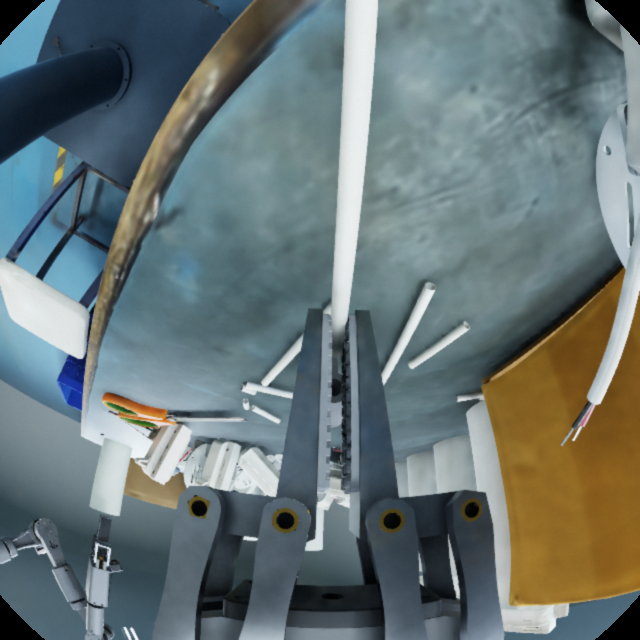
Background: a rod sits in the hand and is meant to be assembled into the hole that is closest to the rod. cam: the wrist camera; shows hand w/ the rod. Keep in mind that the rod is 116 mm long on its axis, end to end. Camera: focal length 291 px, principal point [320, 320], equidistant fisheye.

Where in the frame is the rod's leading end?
[335, 351]
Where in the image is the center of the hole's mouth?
[332, 387]
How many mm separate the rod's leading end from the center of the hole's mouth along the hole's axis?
39 mm
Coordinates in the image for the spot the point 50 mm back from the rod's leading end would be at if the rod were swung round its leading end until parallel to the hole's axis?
[341, 242]
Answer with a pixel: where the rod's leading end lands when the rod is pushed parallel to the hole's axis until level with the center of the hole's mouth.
[332, 393]
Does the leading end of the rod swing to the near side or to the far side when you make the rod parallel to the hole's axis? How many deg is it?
Far side, 1 degree
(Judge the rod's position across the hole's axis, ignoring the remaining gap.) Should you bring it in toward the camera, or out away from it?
Out away from it
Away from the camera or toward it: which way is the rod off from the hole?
toward
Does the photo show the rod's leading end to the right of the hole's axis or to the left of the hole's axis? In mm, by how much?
0 mm
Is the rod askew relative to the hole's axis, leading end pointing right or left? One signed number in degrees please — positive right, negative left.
-1
